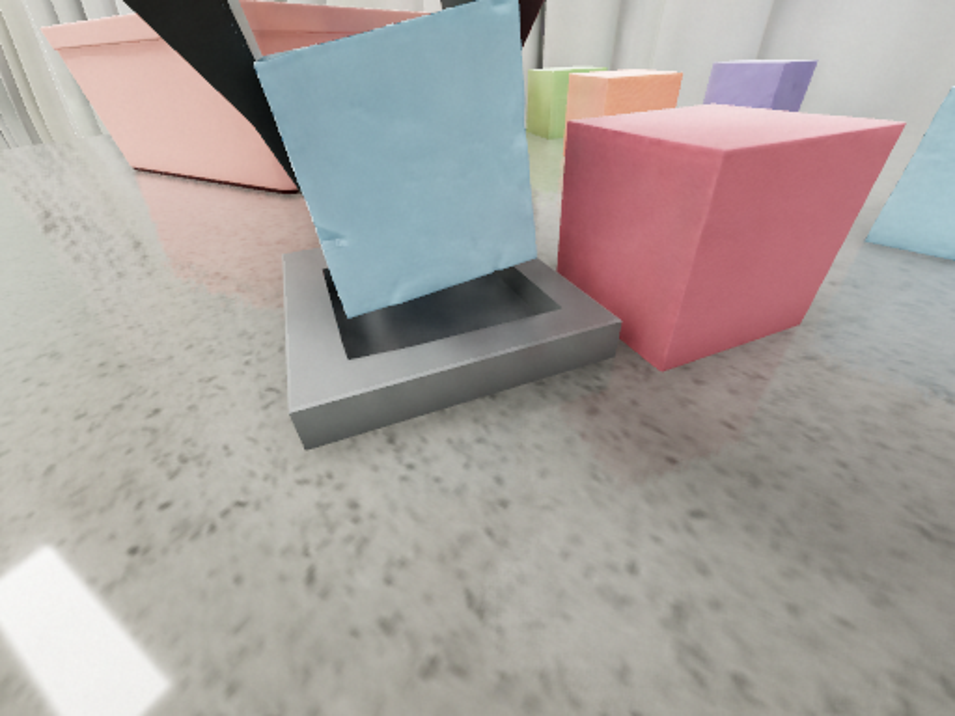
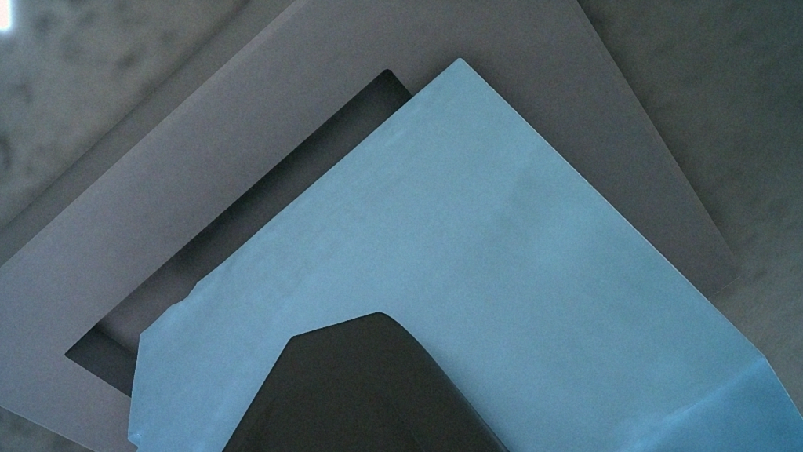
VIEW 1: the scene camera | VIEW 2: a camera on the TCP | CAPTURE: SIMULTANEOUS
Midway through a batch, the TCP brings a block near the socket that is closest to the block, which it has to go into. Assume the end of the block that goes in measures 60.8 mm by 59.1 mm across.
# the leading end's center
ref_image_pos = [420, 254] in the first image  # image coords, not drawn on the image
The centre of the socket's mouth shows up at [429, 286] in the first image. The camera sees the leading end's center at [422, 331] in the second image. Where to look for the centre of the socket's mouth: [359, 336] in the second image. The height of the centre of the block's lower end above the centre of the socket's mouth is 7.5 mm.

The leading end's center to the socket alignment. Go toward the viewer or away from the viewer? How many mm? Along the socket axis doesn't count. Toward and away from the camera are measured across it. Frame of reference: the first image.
10 mm toward
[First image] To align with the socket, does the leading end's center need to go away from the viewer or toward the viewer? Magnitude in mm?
10 mm toward
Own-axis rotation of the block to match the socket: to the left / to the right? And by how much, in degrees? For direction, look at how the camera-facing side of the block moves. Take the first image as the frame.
1° right
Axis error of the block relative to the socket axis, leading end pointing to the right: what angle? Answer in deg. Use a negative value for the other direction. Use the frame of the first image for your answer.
7
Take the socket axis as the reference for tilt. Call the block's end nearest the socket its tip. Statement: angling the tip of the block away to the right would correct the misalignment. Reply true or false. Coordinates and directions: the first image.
false
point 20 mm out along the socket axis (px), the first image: [422, 228]
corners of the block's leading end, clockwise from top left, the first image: [328, 251], [471, 209], [537, 258], [345, 322]
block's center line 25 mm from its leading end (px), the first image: [401, 180]
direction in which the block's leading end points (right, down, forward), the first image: [0.16, 0.77, 0.62]
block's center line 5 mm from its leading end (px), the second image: [429, 351]
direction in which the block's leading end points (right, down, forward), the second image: [-0.19, -0.46, 0.87]
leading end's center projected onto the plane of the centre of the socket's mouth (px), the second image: [410, 300]
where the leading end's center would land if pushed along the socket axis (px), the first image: [423, 274]
